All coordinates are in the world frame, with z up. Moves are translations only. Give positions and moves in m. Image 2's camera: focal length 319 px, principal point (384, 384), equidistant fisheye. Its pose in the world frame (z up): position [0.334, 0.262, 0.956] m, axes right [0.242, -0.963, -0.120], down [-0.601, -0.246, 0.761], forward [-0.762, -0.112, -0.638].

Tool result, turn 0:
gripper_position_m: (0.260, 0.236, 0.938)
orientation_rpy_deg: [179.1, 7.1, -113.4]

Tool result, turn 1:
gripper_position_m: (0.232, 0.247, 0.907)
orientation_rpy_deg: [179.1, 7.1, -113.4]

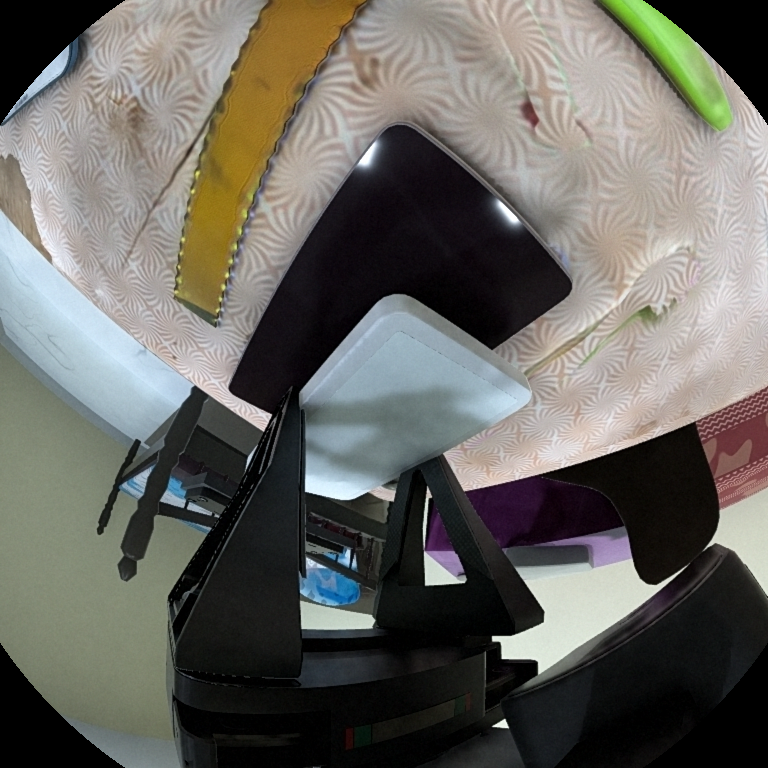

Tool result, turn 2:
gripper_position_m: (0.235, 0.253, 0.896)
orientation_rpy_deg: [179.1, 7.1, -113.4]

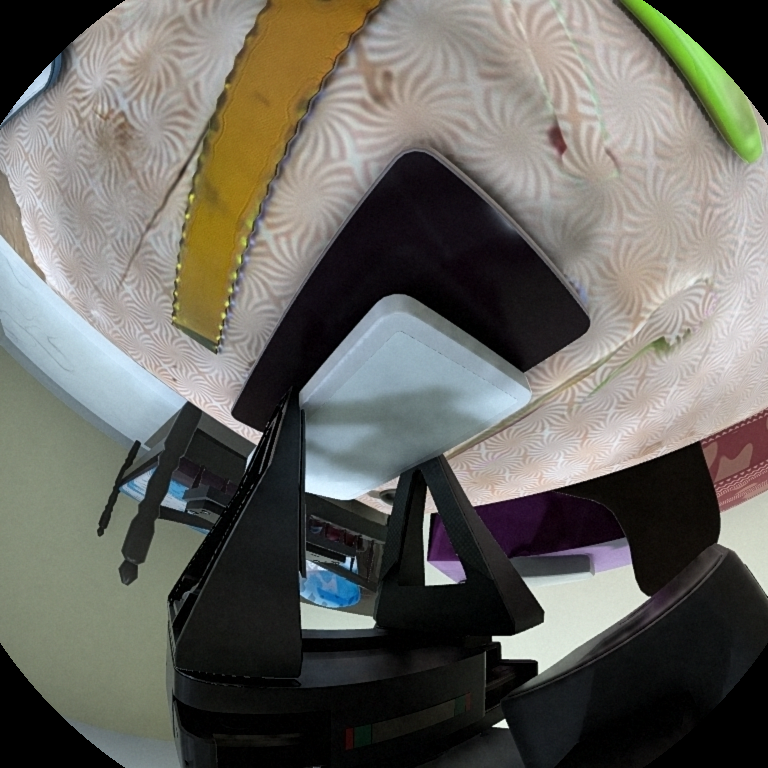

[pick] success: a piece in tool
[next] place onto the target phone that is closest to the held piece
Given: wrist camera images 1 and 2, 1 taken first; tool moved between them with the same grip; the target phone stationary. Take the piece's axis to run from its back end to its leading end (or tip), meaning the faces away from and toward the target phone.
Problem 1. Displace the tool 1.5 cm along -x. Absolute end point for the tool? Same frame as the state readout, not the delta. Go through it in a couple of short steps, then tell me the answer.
Now at (0.235, 0.253, 0.896)
Move by (-0.015, 0.000, 0.000)
x: 0.235 - 0.015 = 0.220
y: 0.253 + 0.000 = 0.253
z: 0.896 + 0.000 = 0.896
=> (0.220, 0.253, 0.896)

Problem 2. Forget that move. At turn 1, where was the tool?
(0.232, 0.247, 0.907)

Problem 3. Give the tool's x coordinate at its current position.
0.235 m
